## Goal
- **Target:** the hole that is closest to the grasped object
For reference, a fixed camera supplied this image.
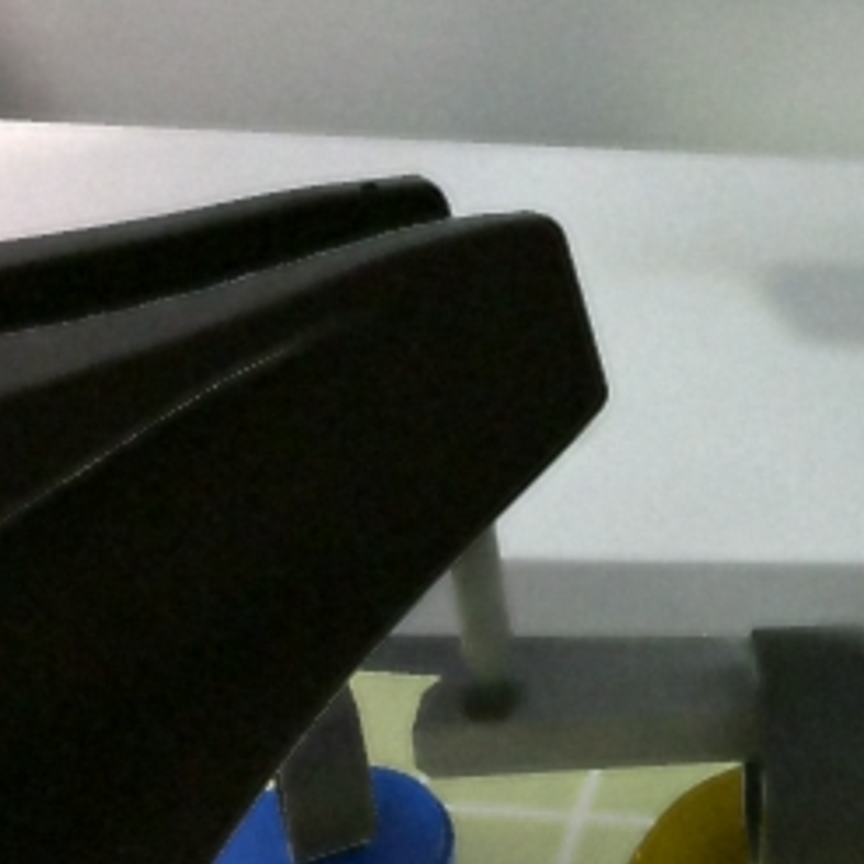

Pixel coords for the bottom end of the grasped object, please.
(494, 683)
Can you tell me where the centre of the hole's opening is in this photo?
(489, 700)
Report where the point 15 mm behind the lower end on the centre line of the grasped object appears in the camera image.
(475, 567)
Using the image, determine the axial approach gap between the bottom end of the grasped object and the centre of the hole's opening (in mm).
2 mm
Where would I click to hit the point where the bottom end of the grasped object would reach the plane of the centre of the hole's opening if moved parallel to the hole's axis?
(495, 697)
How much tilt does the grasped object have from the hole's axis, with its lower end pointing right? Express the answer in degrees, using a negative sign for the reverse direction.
5.2
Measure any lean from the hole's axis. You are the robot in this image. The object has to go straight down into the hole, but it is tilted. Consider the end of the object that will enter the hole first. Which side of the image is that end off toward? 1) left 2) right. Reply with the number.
2
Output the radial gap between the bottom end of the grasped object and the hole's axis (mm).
1 mm
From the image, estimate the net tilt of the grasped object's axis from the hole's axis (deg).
5.3°
